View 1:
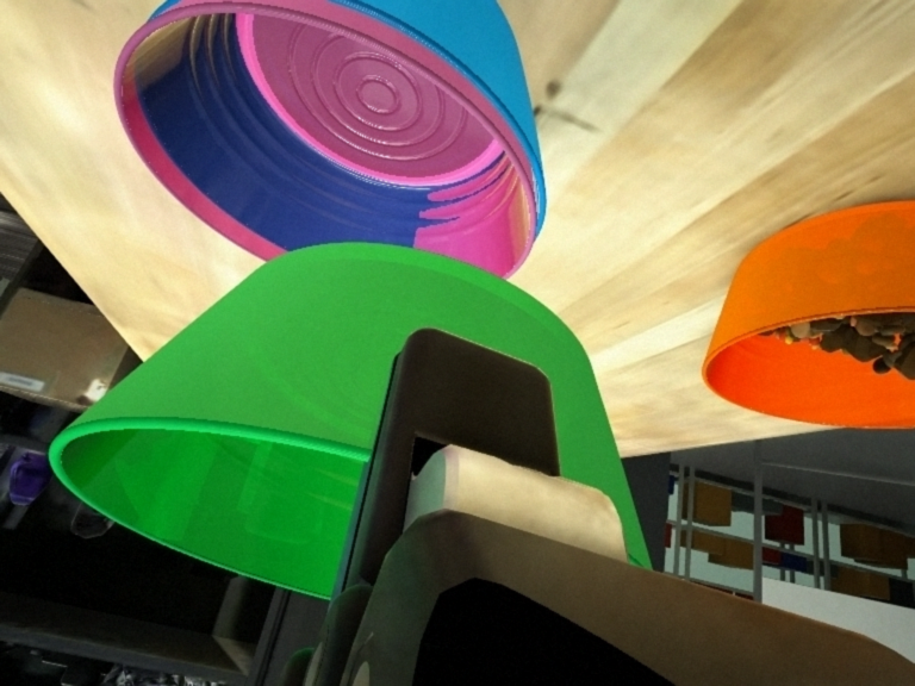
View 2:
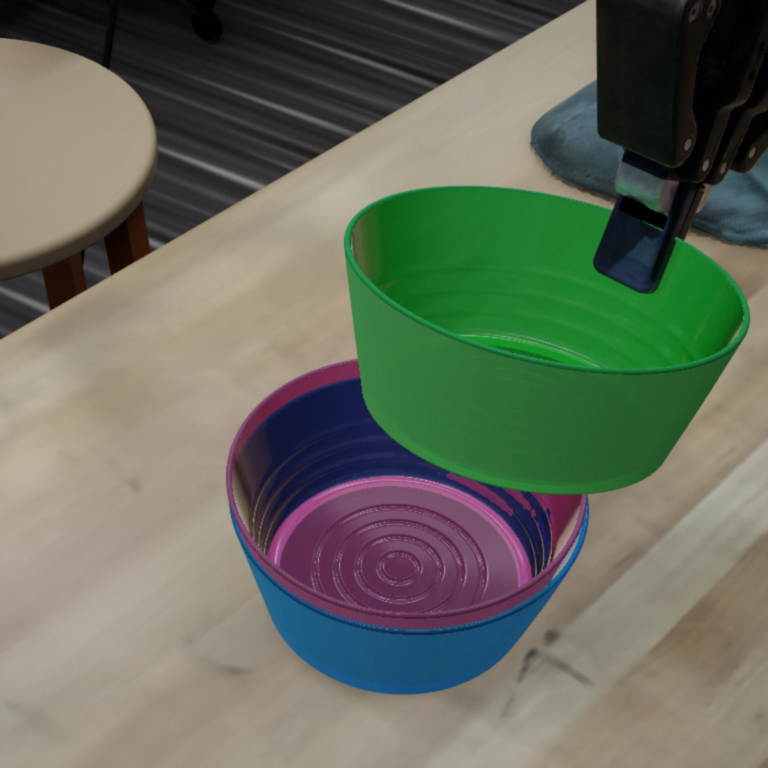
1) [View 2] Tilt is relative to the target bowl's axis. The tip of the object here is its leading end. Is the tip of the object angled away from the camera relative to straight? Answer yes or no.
no

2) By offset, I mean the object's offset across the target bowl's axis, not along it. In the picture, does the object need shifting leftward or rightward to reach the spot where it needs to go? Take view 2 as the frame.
It needs shifting leftward.

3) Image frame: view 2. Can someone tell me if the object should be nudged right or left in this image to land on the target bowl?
It should be nudged left.

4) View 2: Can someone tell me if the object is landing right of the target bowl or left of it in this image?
It's landing right of it.

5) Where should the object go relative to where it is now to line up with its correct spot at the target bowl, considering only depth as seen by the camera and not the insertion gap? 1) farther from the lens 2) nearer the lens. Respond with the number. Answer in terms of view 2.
1

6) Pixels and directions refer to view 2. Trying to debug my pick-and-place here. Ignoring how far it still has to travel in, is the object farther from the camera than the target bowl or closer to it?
Closer

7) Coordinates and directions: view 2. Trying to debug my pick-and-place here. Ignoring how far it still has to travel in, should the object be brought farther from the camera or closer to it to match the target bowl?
Farther

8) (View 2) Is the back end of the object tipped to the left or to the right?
right

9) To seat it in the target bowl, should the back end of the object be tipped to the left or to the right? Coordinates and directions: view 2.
left

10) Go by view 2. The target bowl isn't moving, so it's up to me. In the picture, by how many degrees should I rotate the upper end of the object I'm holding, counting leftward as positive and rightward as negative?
5.0°
